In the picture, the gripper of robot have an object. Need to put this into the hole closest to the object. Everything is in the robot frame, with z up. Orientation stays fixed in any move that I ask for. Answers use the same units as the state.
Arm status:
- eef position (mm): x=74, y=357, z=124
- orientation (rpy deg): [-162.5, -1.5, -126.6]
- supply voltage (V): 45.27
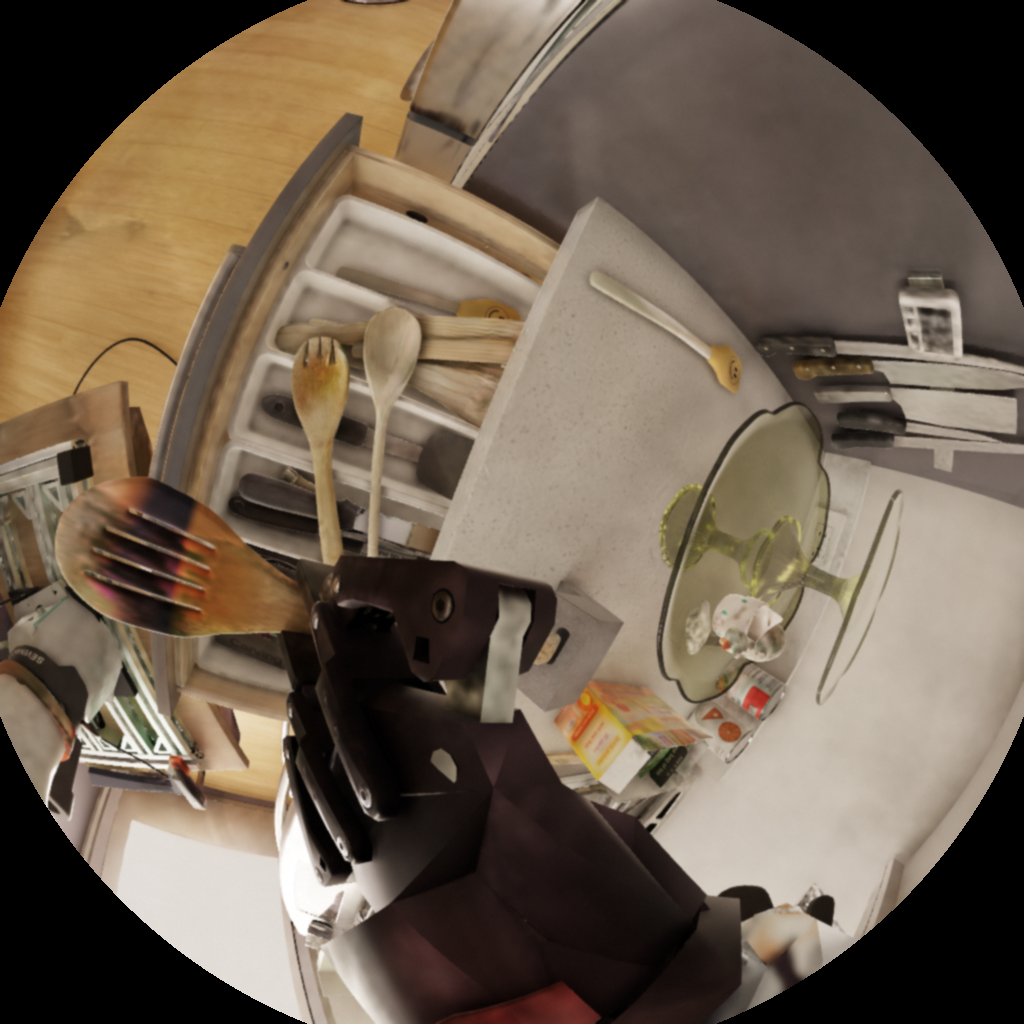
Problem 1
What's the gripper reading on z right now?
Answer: 124 mm
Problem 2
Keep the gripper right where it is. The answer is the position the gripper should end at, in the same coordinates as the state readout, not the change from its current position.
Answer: x=74, y=357, z=124
